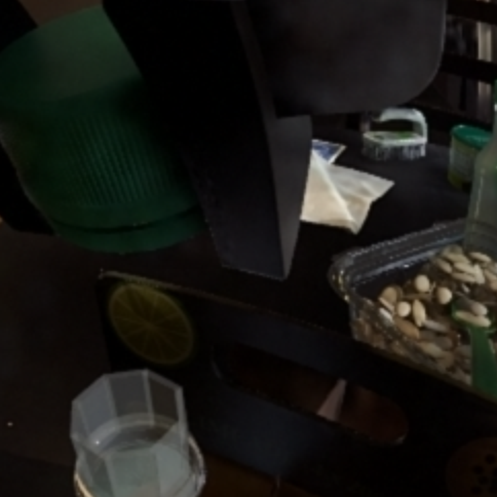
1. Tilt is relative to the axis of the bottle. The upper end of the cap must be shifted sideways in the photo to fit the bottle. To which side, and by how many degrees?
Right, 6°
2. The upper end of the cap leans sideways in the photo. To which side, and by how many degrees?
Left, 6°
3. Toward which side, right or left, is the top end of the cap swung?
left
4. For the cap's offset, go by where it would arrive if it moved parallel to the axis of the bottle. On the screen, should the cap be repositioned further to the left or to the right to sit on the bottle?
It should be repositioned further to the left.
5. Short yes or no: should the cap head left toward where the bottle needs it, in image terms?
Yes
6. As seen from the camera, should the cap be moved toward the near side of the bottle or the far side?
near
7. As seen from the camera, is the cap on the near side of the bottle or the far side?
far
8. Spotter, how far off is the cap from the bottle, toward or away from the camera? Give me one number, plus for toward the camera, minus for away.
-1 mm
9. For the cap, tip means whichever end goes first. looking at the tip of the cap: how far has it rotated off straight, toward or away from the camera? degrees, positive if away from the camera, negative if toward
+16°
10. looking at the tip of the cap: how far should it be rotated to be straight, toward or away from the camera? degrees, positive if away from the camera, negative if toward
-16°
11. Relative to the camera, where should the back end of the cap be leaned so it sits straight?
Away from the camera
